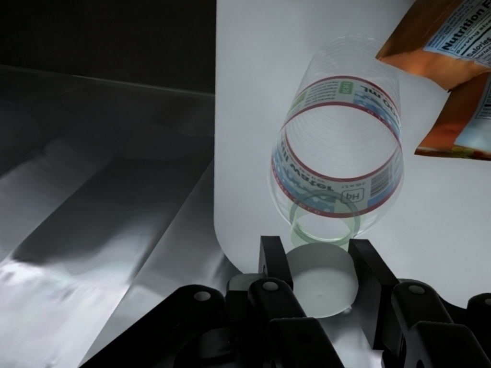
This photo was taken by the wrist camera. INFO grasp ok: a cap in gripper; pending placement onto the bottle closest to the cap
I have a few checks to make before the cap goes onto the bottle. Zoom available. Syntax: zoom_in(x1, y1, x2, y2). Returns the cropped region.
zoom_in(250, 160, 430, 340)
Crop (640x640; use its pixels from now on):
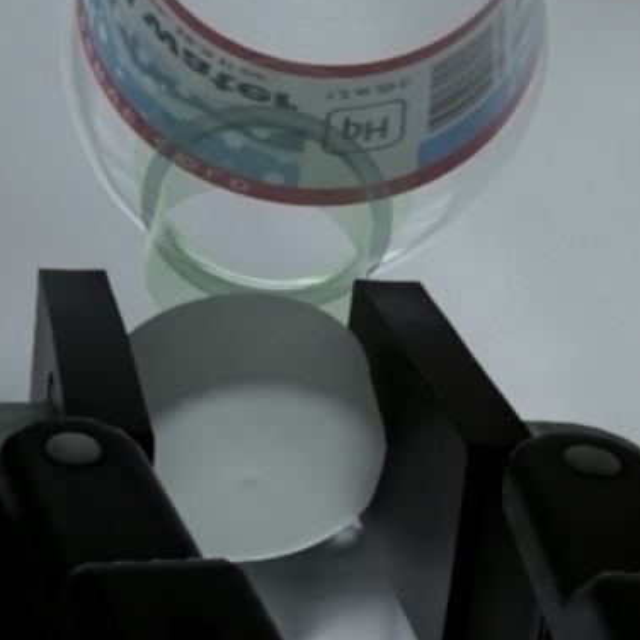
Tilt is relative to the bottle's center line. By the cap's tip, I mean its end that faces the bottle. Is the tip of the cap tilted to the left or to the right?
The tip is tilted to the left.
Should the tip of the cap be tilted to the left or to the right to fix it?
The tip should be tilted to the right.
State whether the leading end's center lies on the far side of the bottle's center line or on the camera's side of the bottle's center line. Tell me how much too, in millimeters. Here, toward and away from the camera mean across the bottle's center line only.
far side, 2.2 mm
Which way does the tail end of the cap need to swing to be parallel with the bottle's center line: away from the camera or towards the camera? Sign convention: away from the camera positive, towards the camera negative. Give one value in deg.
-3
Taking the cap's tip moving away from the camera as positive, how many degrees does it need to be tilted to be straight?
3°
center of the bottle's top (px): (263, 216)
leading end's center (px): (231, 391)
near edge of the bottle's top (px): (284, 113)
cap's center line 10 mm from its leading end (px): (246, 469)
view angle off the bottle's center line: 37°
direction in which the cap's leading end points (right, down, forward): [-0.02, -0.60, 0.80]
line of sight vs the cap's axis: 48°
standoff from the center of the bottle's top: 26.6 mm
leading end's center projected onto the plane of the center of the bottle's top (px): (263, 231)
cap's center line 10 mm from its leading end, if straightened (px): (217, 462)
